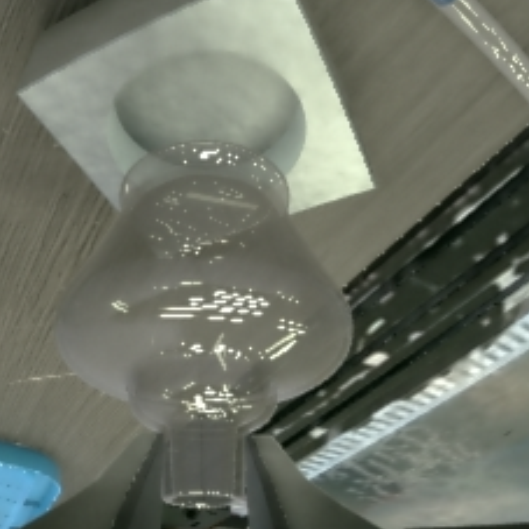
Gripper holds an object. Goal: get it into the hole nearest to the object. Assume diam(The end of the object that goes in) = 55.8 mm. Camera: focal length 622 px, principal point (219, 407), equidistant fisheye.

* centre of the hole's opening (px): (206, 135)
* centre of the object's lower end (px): (204, 194)
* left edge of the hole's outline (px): (106, 137)
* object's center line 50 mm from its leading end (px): (202, 346)
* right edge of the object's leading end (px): (288, 195)
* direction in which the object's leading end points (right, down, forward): [0.00, -0.95, 0.32]
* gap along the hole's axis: 19.0 mm
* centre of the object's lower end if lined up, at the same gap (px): (206, 173)
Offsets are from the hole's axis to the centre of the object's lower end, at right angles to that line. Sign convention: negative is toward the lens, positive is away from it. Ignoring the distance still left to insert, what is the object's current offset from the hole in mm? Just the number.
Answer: 8.2
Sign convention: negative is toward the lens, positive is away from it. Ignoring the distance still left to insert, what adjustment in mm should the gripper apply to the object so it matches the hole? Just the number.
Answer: -8.2
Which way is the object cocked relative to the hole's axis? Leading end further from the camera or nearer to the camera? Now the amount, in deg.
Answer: nearer, 10.1 degrees
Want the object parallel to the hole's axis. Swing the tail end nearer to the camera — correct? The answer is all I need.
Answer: yes
